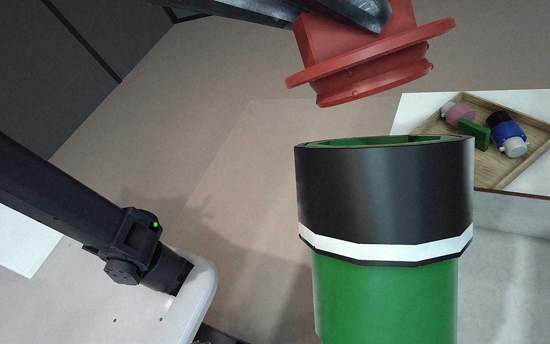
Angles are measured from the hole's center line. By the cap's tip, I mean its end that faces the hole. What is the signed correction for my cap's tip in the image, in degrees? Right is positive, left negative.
-13°

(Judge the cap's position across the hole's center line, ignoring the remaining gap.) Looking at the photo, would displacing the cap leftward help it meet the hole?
No

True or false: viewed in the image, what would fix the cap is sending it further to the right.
True

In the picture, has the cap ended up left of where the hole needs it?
Yes

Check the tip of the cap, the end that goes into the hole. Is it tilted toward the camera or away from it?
Away from it

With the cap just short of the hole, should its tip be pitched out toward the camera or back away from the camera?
Out toward the camera
